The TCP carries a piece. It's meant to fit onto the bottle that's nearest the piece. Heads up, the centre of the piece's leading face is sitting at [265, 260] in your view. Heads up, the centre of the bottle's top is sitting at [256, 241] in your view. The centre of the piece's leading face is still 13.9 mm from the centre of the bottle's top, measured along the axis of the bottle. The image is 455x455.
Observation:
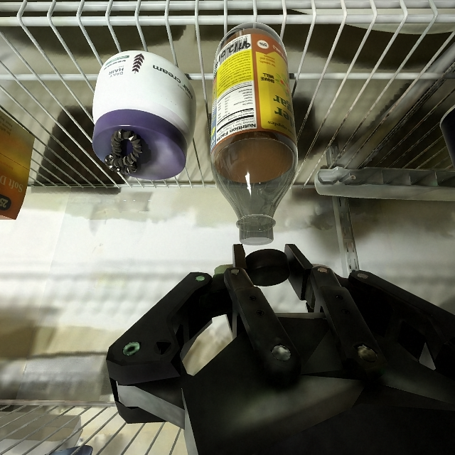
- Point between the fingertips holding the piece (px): [263, 256]
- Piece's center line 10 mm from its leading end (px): [267, 273]
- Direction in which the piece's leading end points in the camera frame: [-0.02, -0.77, 0.64]
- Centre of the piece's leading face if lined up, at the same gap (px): [256, 261]
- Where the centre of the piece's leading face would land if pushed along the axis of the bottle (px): [264, 241]

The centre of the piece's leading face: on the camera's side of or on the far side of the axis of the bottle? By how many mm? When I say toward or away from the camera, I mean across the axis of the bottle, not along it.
Unclear from this view: probably between 6.0 mm to the camera's side and 5.0 mm to the far side. I'd look again from closer, or from another side.

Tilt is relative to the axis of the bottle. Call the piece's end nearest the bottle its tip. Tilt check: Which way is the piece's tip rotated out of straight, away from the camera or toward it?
The tip is rotated 20° away from the camera.

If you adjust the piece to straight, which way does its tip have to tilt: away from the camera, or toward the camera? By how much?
Toward the camera, 20 degrees
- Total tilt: 21 degrees
